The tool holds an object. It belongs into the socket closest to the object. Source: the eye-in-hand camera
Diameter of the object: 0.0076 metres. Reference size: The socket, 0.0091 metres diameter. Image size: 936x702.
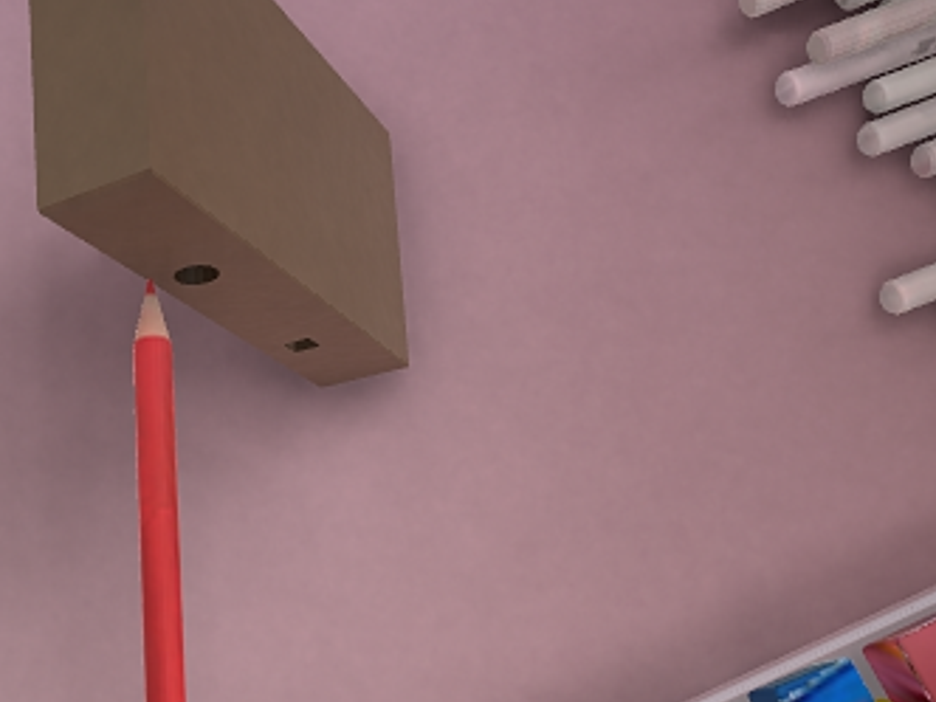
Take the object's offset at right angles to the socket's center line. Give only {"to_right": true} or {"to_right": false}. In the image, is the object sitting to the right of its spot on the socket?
{"to_right": false}
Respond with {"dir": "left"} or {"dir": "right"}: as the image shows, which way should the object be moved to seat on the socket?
{"dir": "right"}
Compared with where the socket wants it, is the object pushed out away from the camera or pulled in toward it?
Pulled in
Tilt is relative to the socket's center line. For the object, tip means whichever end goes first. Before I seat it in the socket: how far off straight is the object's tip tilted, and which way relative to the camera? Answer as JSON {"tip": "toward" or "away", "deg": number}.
{"tip": "away", "deg": 2}
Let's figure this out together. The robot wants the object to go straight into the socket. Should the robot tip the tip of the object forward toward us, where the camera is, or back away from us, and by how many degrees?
Forward toward us, 2 degrees.
